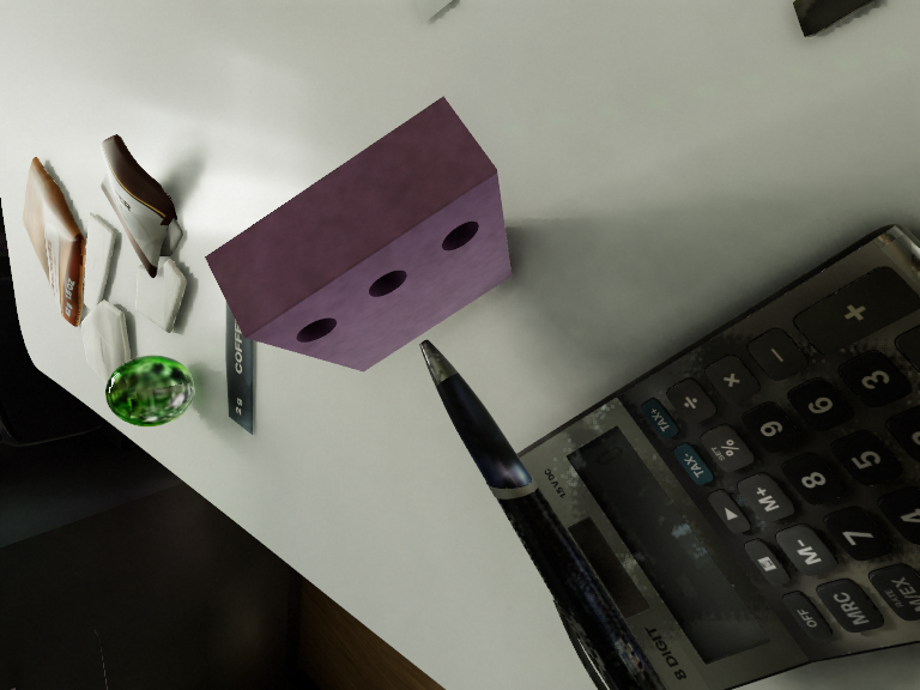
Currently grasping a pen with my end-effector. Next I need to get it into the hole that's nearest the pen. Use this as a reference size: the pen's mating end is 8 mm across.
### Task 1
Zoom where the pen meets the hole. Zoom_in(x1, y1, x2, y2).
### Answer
zoom_in(330, 210, 540, 420)
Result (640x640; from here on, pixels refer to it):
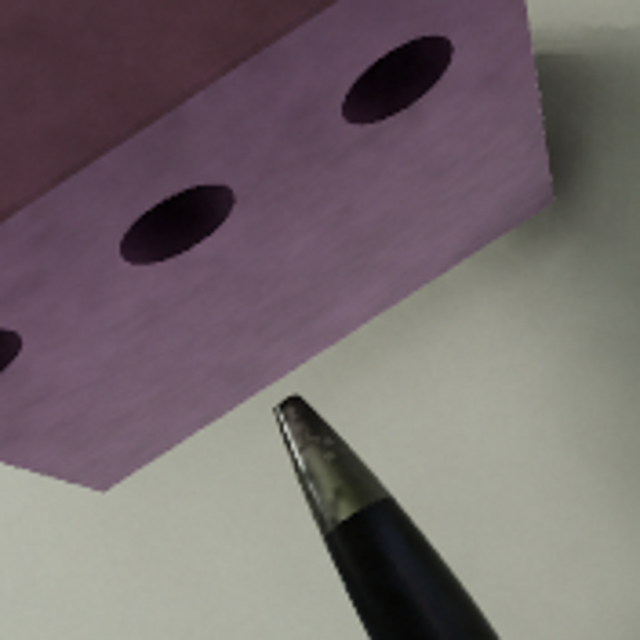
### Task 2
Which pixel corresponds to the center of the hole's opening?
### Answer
(178, 225)
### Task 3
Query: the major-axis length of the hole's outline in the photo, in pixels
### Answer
129
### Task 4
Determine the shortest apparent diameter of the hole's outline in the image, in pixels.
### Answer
55
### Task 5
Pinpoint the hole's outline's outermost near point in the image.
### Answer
(163, 200)
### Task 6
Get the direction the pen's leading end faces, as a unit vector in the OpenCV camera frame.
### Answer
[-0.52, -0.82, 0.25]
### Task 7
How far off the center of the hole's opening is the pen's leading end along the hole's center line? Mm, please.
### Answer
21 mm
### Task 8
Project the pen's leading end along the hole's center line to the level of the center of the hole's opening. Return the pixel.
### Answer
(189, 241)
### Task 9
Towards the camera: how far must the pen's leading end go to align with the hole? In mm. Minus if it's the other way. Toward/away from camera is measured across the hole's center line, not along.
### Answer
5
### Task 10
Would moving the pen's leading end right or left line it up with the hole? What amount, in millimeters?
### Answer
0 mm
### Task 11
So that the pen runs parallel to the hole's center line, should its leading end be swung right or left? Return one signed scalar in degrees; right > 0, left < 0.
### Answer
0.5
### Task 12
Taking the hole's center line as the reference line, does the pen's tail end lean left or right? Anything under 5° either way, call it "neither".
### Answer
neither
